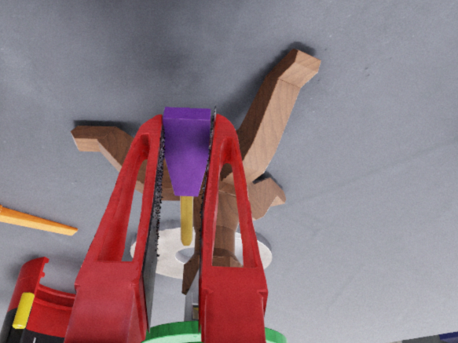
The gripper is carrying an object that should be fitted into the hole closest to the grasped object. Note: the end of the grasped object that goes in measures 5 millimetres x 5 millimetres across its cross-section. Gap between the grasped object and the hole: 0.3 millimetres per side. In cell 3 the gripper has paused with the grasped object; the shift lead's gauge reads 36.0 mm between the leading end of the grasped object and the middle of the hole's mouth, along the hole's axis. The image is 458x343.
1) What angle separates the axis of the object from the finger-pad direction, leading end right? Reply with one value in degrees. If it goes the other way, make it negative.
0
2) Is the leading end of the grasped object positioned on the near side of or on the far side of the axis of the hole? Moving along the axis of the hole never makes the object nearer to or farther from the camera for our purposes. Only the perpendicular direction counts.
far side
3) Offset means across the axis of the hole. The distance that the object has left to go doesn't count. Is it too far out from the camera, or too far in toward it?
Too far out from the camera, 18 mm.
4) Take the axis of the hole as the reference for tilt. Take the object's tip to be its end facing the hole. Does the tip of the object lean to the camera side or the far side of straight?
It leans to the camera side, by 11°.
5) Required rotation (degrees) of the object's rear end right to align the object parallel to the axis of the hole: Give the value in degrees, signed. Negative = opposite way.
-3
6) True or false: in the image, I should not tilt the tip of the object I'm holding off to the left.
True
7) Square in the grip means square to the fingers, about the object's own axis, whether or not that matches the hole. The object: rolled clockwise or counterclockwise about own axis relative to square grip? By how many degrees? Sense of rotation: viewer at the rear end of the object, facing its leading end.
1° clockwise
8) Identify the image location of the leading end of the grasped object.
(186, 241)
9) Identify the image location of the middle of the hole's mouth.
(198, 311)
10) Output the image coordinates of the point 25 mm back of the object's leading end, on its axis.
(186, 204)
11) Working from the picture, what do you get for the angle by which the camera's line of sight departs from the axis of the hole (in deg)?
14
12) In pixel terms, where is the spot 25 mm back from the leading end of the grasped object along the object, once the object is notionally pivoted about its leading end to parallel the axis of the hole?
(184, 216)
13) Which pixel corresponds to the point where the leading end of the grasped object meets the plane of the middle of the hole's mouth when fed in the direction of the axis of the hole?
(189, 270)
